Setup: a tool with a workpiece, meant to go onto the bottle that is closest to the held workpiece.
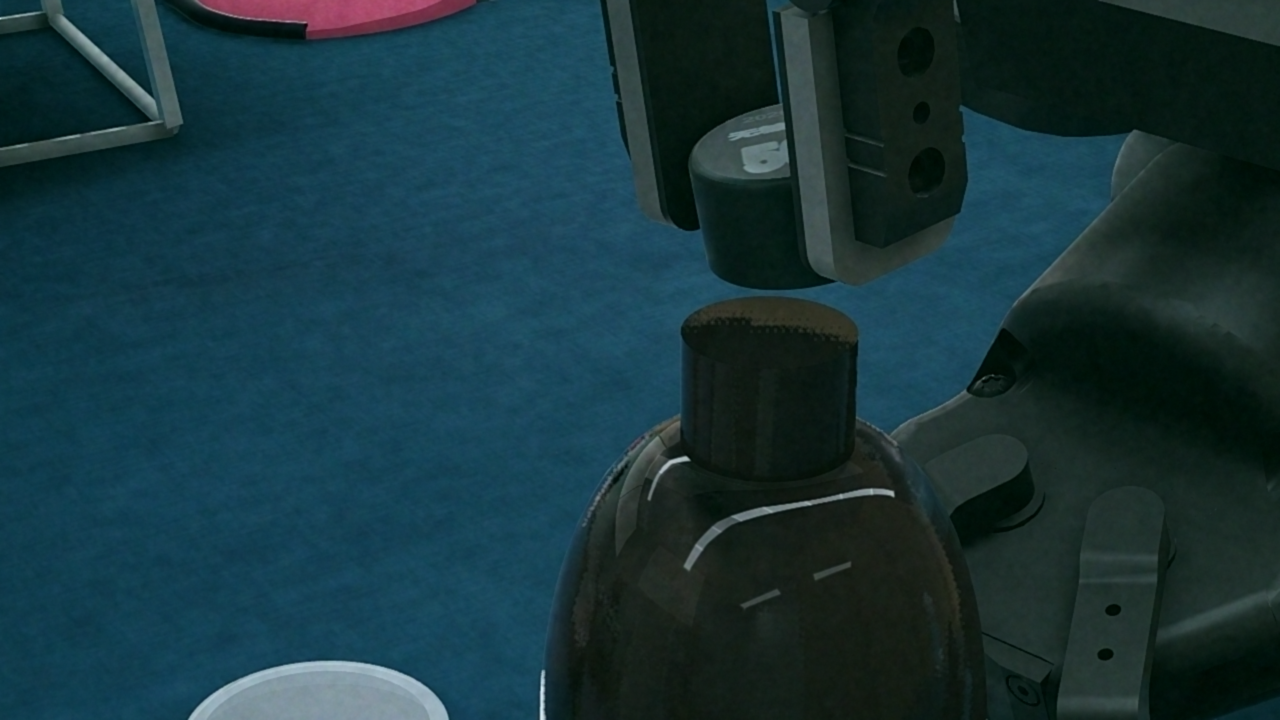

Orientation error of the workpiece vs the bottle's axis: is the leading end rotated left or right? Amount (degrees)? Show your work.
Leading end at (808, 243)
10 mm back along its center line: (796, 177)
If it were straight, that would be at (809, 175)
The difference has a component of 13.0 px left
At about 7.43 px/mm, that's 13.0 / 7.43 = 1.7 mm
Its rear end leans asin(1.7 / 10) = 10° that way, so its leading end points right
So: 10° right

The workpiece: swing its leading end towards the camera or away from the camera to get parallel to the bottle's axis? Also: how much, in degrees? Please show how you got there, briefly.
If it were straight, the workpiece would be seen about 67° from end-on
It's seen about 65° from end-on
Its rear end leans 67 - 65 = 2° towards the camera, so its leading end points away from the camera
So: 2° towards

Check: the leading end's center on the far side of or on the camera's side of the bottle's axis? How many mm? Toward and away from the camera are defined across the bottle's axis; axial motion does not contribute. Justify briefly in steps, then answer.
Leading end at (808, 243), bottle at (769, 330)
Gap along the axis ≈ 9.1 mm
Pushed straight on, it lands at (807, 304)
Its miss has a component of 26.4 px away from the camera
Scale that way ≈ 3.02 px/mm
Offset = 26.4 / 3.02 = 8.7 mm
So: 8.7 mm to the far side

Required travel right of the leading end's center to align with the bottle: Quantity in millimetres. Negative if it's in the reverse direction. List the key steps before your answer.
Leading end at (808, 243), bottle at (769, 330)
Gap along the axis ≈ 9.1 mm
Pushed straight on, it lands at (807, 304)
Its miss has a component of 37.4 px right
Scale that way ≈ 7.34 px/mm
Offset = 37.4 / 7.34 = 5.1 mm
So: -5.1

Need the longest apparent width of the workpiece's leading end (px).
206

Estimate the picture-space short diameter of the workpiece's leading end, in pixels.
86

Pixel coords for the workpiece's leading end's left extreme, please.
(707, 258)

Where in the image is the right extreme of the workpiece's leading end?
(910, 228)

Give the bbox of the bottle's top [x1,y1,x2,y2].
[681, 295, 858, 368]

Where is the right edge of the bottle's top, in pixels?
(859, 331)

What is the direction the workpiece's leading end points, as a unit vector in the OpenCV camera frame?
[0.19, 0.88, 0.44]

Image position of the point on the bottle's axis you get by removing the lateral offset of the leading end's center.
(770, 268)
